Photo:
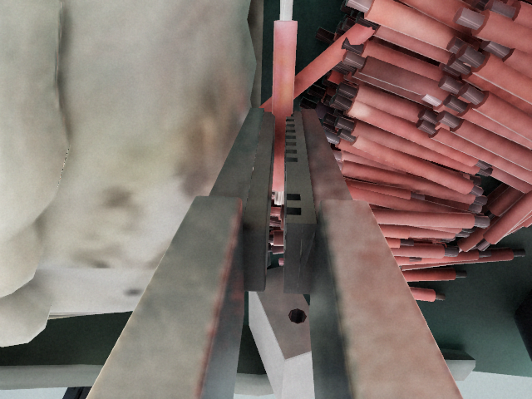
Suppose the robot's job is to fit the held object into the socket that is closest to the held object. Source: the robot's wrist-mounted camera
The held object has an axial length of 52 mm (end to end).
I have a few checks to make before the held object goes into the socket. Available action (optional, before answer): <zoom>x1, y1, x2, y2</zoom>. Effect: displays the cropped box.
<zoom>140, 60, 440, 360</zoom>
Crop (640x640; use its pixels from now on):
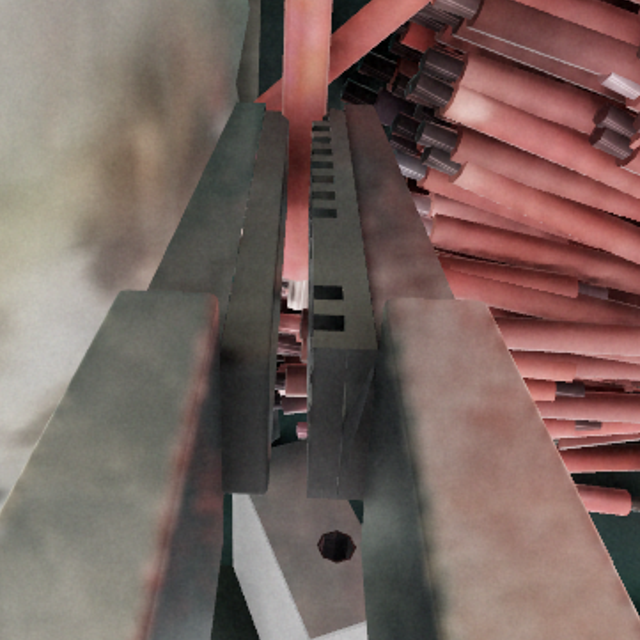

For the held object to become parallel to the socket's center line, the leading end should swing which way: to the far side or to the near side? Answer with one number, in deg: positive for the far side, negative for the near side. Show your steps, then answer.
Leading end at x=297, y=306
30 mm back along its center line: x=305, y=80
If it were straight, that would be at x=309, y=90
The difference has a component of 12.8 px to the far side
At about 3.36 px/mm, that's 12.8 / 3.36 = 3.8 mm
Its rear end leans asin(3.8 / 30) = 7° that way, so its leading end points to the near side
Answer: 7
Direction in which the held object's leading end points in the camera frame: [-0.01, 0.87, 0.49]
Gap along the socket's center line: 53.5 mm
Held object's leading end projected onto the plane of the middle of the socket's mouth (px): x=284, y=551
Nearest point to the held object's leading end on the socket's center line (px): x=365, y=302
